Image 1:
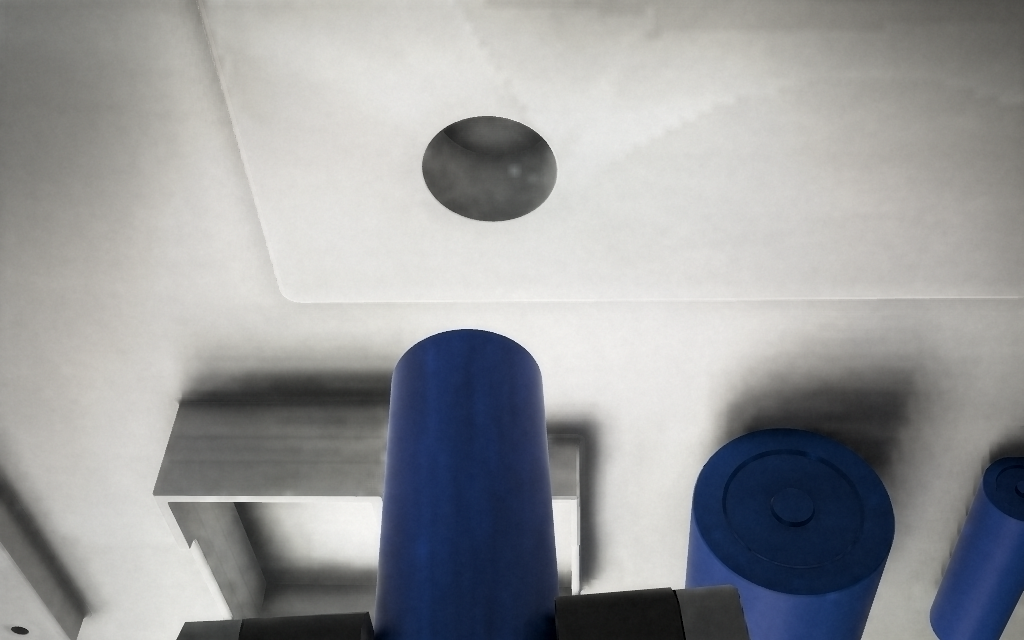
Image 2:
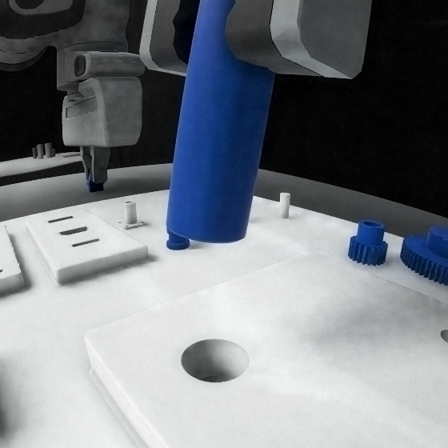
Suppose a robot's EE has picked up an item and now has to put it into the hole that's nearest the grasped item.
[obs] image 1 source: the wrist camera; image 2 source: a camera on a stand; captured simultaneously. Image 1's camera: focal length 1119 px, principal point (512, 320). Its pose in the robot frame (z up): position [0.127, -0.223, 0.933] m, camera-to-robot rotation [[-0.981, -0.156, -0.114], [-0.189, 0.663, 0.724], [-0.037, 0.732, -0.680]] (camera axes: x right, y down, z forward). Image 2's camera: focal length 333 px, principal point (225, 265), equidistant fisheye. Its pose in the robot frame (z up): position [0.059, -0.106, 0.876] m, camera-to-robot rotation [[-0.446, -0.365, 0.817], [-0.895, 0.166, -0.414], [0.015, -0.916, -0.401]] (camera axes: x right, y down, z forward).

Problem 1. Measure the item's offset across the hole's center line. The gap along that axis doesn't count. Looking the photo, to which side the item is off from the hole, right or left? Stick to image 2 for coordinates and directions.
Left
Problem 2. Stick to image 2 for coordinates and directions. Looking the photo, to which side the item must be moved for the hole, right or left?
Right
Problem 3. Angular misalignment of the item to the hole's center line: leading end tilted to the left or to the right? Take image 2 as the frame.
left
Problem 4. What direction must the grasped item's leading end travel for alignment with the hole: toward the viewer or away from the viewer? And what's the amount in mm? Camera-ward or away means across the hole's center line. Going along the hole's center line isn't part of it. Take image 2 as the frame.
away, 0.5 mm
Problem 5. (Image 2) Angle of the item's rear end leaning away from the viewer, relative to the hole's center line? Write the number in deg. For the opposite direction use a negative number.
+1
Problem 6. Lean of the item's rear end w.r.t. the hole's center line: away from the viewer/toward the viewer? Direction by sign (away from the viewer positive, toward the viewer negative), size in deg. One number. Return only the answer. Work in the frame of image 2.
+1
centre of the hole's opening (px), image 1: (489, 171)
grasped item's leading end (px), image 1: (467, 383)
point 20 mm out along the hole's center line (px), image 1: (480, 284)
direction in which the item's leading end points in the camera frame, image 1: [-0.03, -0.64, 0.77]
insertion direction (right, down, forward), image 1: [0.04, -0.73, 0.68]
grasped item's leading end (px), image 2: (205, 230)
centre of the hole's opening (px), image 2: (215, 358)
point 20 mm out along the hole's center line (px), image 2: (215, 286)
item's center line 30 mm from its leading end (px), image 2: (230, 78)
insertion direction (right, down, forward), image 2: [-0.02, 0.92, 0.40]
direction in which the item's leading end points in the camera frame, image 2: [-0.16, 0.91, 0.38]
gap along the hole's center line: 32.9 mm
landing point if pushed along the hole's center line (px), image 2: (207, 359)
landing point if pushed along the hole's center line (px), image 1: (484, 183)
